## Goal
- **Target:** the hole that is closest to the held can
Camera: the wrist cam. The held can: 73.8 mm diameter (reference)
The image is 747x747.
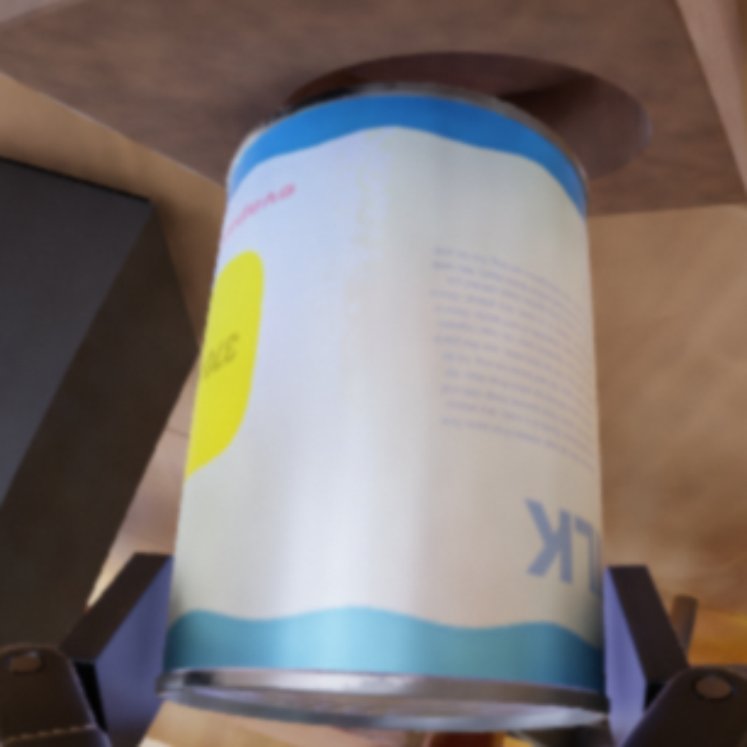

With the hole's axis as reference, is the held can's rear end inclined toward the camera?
Yes

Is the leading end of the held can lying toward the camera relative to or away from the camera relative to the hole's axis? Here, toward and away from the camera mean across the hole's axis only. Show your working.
Leading end at (407, 202), hole at (463, 137)
Gap along the axis ≈ 12.4 mm
Pushed straight in, it lands at (409, 145)
Its miss has a component of 9.7 px away from the camera
Scale that way ≈ 1.8 px/mm
Offset = 9.7 / 1.8 = 5.4 mm
Answer: Away

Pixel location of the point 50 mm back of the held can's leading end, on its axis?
(395, 430)

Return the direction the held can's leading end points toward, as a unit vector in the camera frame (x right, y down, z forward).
[0.03, -0.87, 0.49]

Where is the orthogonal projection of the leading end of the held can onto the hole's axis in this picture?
(462, 195)
